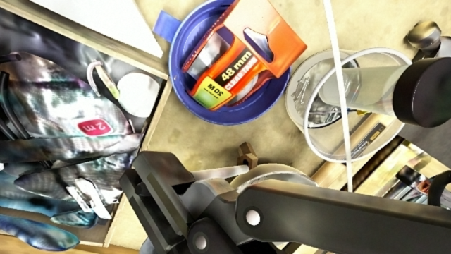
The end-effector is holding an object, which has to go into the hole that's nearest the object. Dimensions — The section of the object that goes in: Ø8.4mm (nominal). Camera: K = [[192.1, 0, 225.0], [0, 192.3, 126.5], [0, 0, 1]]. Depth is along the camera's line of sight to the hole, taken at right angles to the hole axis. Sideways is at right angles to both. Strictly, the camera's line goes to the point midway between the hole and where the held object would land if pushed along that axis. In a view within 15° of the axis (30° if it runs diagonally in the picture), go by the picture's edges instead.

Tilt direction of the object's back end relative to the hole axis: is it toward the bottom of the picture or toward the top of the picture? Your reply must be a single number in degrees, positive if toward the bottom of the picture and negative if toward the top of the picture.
-4

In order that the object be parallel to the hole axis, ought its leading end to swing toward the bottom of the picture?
no
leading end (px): (245, 168)
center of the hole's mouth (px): (244, 163)
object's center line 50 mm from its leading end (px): (228, 172)
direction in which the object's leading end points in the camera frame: [0.38, 0.14, 0.91]

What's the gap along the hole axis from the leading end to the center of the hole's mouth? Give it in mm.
Unclear at this size: roughly 0 to 5 mm. A closer look would help.
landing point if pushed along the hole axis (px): (245, 168)
